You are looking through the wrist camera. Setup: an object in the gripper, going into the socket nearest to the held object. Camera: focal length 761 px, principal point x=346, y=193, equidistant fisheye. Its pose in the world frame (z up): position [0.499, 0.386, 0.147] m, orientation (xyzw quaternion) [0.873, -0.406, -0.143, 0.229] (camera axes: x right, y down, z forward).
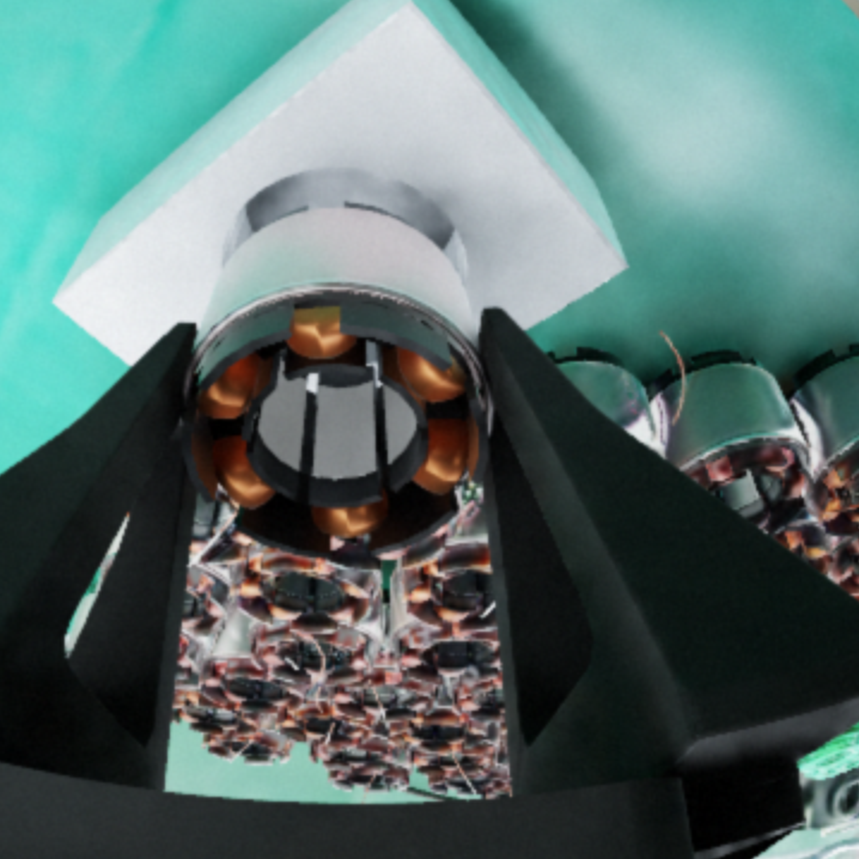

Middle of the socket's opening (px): x=343, y=275
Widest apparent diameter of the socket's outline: 246 px
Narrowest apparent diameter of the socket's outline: 196 px
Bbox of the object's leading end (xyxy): [226, 201, 453, 401]
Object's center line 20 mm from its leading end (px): x=337, y=370
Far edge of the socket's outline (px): x=333, y=364
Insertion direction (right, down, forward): [0.06, -0.51, 0.85]
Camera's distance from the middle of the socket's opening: 14.3 cm

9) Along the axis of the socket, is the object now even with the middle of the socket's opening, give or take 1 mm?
No
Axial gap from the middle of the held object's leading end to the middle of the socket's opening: 9.5 mm
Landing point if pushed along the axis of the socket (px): x=343, y=276

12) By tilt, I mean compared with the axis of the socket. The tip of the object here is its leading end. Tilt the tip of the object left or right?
Right

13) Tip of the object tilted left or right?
Left

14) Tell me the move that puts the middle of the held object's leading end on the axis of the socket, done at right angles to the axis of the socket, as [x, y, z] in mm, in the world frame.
[0.1, 0.1, 0.0]

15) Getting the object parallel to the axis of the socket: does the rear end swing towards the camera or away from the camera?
Away

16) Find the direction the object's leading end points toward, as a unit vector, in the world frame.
[-0.18, -0.08, -0.98]

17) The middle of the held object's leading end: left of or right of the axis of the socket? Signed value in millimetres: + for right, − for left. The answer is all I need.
0.0

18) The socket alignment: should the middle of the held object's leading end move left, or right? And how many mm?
0.0 mm

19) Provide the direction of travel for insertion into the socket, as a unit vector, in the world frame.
[0.00, 0.00, -1.00]
